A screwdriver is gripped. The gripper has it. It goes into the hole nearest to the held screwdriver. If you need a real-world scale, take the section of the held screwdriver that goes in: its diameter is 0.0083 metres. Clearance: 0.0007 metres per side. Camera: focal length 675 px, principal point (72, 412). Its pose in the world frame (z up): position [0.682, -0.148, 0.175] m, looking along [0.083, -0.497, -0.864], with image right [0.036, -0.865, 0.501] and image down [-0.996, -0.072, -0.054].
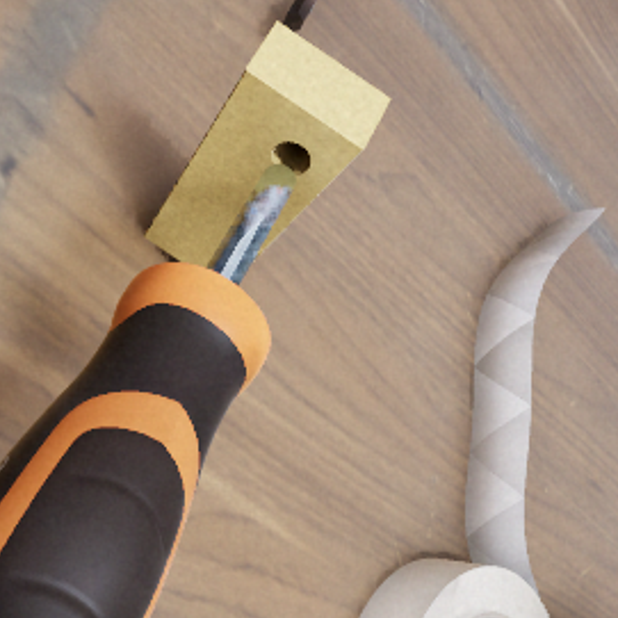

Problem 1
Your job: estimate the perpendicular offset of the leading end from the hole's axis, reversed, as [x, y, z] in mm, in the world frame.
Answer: [0.6, 0.9, 1.7]
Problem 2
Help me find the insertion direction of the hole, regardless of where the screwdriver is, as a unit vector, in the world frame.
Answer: [0.84, -0.54, 0.00]
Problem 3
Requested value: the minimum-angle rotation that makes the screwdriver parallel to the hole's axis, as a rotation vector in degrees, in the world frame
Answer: [-3, -5, 3]
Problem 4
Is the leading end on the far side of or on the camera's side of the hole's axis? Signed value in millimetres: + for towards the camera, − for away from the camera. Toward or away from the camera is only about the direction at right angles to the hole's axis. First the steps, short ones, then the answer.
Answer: Leading end at (279, 178), hole at (290, 158)
Gap along the axis ≈ 5.2 mm
Pushed straight in, it lands at (287, 164)
Its miss has a component of 6.5 px away from the camera
Scale that way ≈ 3.25 px/mm
Offset = 6.5 / 3.25 = 2.0 mm
=> -2.0
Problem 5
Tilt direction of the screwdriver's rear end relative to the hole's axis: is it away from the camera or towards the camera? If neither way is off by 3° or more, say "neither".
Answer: towards
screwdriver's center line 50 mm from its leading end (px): (196, 321)
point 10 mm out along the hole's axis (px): (274, 186)
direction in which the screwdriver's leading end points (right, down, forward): [0.49, -0.75, 0.44]
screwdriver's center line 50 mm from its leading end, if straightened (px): (188, 334)
